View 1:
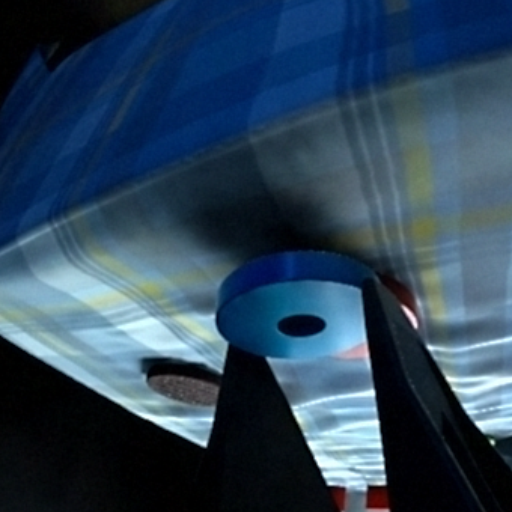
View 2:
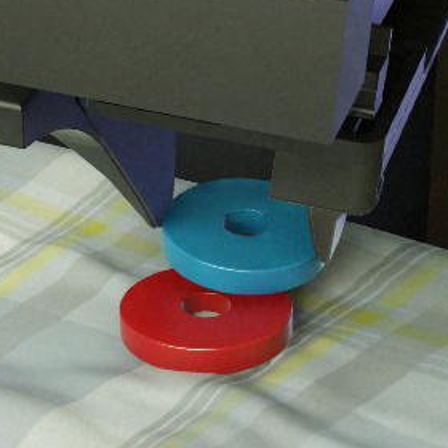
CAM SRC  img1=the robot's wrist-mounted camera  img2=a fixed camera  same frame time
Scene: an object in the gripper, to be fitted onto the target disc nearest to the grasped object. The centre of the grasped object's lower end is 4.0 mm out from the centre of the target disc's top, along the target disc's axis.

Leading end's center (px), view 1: [299, 299]
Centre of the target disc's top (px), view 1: [346, 329]
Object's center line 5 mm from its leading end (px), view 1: [300, 315]
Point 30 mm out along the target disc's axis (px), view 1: [341, 420]
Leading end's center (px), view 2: [244, 247]
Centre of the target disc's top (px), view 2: [205, 304]
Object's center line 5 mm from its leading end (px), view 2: [245, 231]
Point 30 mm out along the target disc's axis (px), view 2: [204, 200]
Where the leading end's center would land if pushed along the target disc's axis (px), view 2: [244, 260]
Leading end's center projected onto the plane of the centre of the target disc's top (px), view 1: [300, 287]

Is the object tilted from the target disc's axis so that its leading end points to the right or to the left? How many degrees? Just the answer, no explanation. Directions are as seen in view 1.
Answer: 8° left

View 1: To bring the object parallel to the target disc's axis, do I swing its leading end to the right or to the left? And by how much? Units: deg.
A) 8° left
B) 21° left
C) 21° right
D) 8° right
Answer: D

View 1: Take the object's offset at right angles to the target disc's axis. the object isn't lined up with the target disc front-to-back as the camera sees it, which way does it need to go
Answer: back, away from the camera

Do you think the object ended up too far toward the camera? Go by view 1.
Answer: Yes
